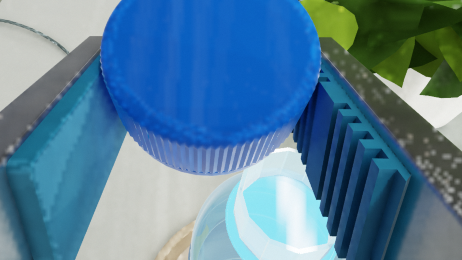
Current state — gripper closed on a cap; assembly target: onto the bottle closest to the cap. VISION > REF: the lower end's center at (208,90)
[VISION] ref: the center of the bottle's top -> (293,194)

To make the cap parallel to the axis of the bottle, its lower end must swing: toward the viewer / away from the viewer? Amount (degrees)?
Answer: 13° toward

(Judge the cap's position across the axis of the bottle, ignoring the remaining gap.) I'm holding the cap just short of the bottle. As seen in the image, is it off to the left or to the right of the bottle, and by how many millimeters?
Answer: To the left, 28.6 mm

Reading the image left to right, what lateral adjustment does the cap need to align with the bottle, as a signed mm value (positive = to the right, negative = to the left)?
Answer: +28.6 mm

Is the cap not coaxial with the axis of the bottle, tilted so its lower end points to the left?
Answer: Yes

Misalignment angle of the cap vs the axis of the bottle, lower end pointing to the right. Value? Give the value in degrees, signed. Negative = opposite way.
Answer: -4

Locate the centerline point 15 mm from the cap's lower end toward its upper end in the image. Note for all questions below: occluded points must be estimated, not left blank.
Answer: (210,53)

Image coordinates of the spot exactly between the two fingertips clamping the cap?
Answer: (209,81)

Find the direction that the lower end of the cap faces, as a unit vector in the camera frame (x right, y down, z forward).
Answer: [-0.01, 0.49, 0.87]

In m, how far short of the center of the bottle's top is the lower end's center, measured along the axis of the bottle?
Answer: 0.0448 m

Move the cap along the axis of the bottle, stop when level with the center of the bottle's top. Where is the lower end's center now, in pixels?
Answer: (204,181)

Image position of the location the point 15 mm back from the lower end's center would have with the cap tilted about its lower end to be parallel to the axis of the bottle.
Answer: (210,40)
